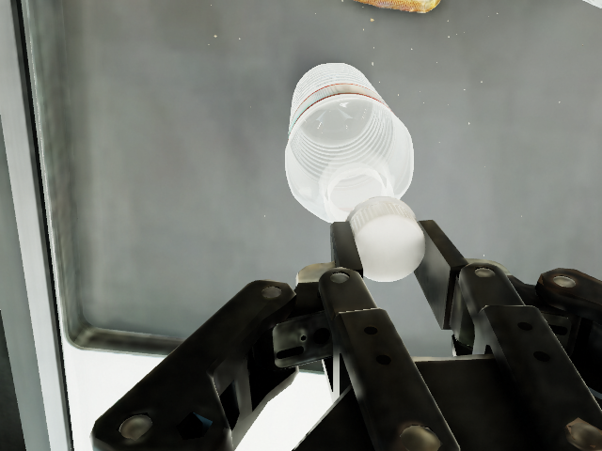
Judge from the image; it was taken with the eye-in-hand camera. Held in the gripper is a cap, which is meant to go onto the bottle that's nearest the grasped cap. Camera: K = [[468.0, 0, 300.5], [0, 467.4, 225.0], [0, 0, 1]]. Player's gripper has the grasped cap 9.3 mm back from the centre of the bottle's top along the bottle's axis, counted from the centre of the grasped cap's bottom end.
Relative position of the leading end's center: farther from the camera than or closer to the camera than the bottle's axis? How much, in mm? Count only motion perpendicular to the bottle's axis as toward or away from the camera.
9.3 mm farther

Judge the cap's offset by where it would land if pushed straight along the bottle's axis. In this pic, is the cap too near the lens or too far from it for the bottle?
Too far

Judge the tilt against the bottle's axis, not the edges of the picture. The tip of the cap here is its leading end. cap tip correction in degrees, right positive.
4

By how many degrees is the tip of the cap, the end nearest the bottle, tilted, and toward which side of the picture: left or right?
4° to the left

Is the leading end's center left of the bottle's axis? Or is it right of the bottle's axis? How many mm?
4.9 mm right

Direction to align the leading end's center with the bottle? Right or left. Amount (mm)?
4.9 mm left
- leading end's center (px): (379, 230)
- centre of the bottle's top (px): (358, 201)
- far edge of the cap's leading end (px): (387, 261)
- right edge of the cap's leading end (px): (416, 220)
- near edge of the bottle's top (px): (350, 174)
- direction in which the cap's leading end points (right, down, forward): [-0.04, -0.40, 0.91]
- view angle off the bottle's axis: 23°
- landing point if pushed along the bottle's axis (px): (376, 219)
